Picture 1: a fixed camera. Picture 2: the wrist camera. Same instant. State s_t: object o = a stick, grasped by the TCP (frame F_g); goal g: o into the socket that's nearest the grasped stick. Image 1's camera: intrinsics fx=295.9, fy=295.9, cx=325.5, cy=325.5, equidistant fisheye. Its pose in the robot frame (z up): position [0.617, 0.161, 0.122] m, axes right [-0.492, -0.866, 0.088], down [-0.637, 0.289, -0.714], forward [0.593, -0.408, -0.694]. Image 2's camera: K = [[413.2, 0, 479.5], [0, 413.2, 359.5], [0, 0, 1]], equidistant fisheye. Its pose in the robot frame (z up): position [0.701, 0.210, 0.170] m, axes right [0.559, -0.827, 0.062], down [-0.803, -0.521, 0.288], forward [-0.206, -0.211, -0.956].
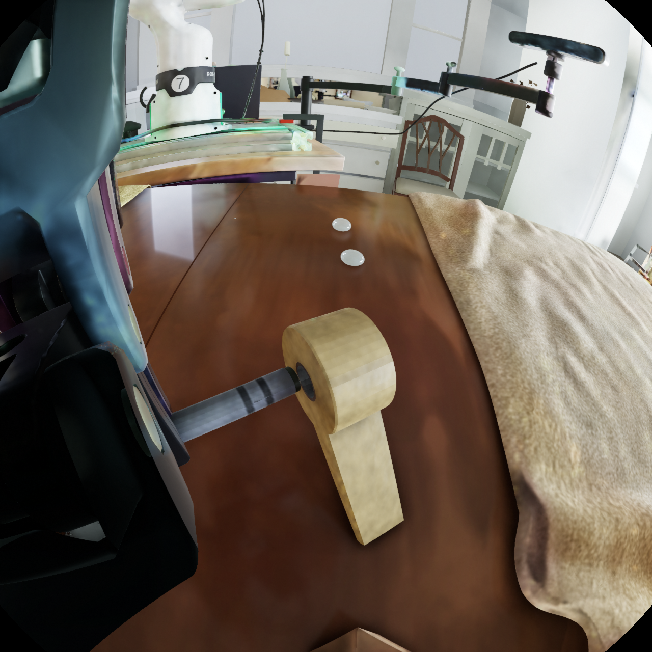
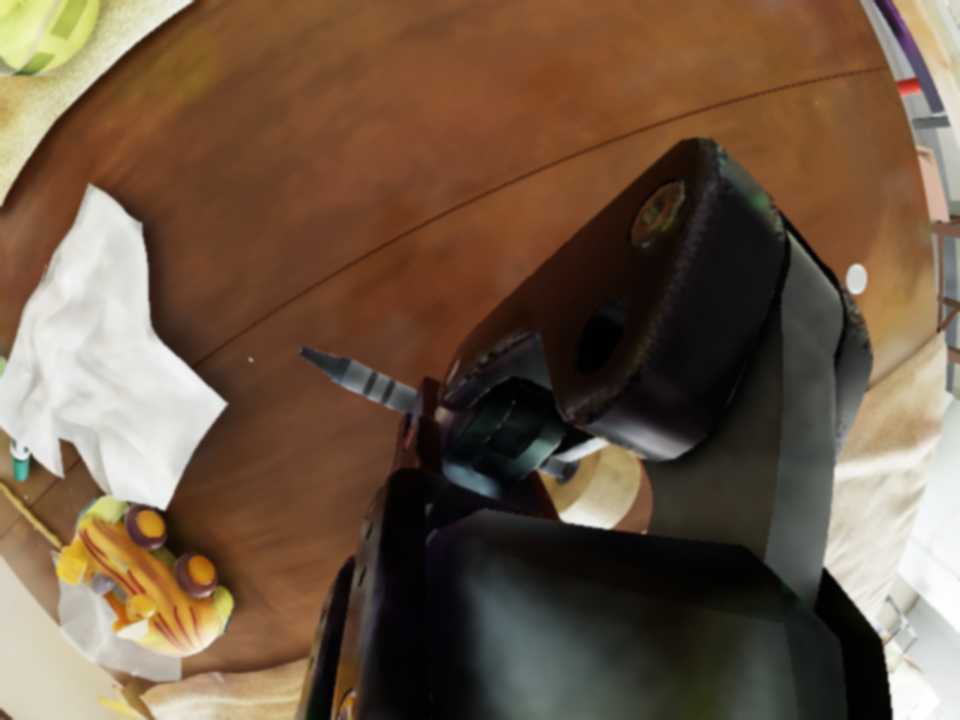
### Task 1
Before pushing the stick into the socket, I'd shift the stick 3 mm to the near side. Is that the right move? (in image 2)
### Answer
No. That move goes the wrong way. Tilt the stick's back end 6 degrees toward the top of the picture, pivoting on its leading end. Shift the stick 3 mm to the far side. Then slide it straight in.
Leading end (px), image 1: [294, 378]
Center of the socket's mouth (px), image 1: [305, 382]
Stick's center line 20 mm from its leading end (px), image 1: [228, 407]
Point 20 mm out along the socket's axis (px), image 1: [239, 407]
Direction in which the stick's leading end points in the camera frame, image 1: [0.81, -0.31, 0.50]
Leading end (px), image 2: [564, 468]
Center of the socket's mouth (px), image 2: [567, 469]
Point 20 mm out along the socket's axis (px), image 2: [521, 443]
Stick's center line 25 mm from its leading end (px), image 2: [500, 441]
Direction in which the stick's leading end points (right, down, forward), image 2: [0.87, 0.43, 0.24]
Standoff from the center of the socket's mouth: 3 mm
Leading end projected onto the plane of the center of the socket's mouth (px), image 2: [571, 472]
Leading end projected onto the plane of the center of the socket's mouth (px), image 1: [304, 374]
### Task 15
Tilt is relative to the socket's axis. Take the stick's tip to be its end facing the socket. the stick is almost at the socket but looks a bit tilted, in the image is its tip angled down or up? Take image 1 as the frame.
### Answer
its tip is angled up.
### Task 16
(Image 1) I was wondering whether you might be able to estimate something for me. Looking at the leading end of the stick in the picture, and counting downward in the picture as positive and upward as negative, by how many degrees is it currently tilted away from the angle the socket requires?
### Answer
-3°
